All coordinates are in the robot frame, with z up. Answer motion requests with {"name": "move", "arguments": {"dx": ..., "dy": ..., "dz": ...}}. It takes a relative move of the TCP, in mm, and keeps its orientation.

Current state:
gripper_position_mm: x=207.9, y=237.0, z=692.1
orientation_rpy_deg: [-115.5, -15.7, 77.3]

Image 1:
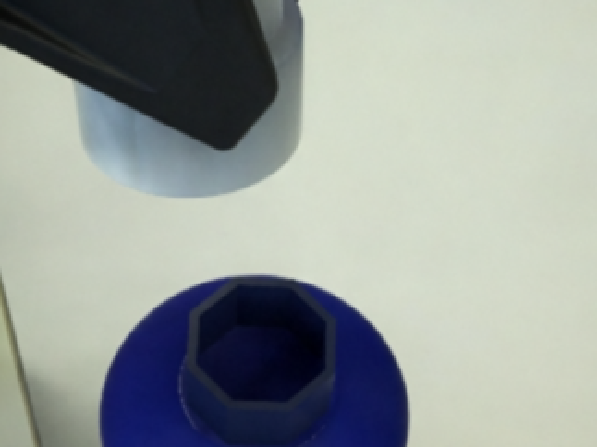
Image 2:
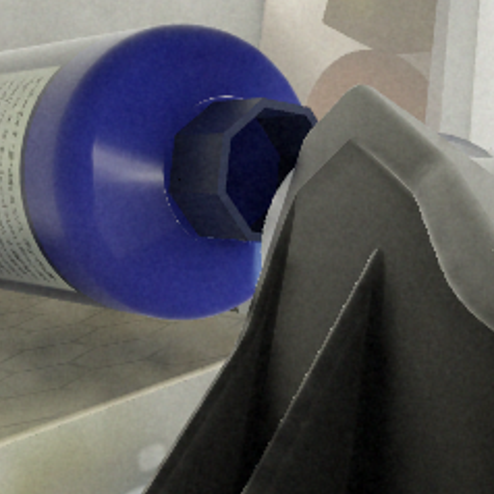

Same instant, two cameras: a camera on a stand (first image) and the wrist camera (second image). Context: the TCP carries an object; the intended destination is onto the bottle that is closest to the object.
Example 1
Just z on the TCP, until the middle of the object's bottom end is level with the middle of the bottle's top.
{"name": "move", "arguments": {"dx": 0.0, "dy": 0.0, "dz": -37.4}}
